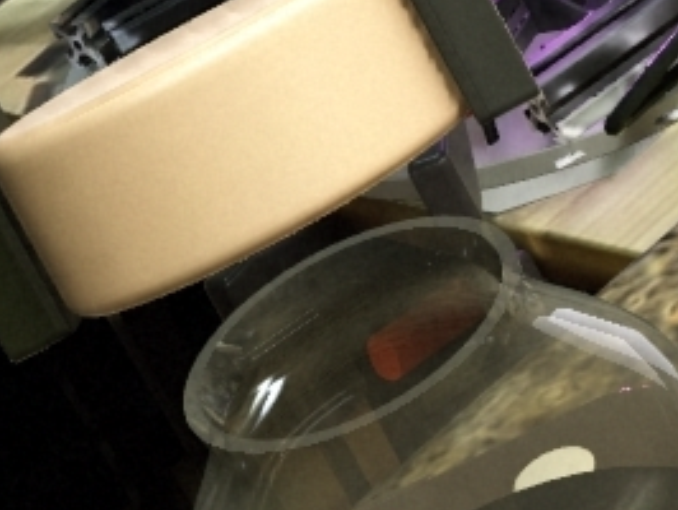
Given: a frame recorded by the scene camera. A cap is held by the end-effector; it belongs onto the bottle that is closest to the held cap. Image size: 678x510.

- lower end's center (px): (277, 206)
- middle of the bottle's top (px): (348, 327)
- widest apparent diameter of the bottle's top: 373 px
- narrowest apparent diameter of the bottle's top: 173 px
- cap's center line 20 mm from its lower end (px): (189, 46)
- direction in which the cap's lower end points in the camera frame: [0.47, 0.87, 0.12]
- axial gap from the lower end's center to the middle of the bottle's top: 16 mm
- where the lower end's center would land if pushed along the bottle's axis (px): (340, 320)
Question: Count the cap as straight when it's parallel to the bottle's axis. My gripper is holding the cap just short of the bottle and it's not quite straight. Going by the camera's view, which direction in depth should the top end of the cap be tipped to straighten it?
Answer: Toward the camera
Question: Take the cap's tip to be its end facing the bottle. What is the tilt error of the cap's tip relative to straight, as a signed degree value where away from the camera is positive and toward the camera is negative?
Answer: -17°
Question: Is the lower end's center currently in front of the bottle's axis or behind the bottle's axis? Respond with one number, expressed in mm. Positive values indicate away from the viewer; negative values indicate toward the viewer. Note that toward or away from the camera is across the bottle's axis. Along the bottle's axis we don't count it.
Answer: 3
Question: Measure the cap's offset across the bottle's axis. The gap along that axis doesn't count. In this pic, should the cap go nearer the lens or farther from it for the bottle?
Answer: Nearer
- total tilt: 17°
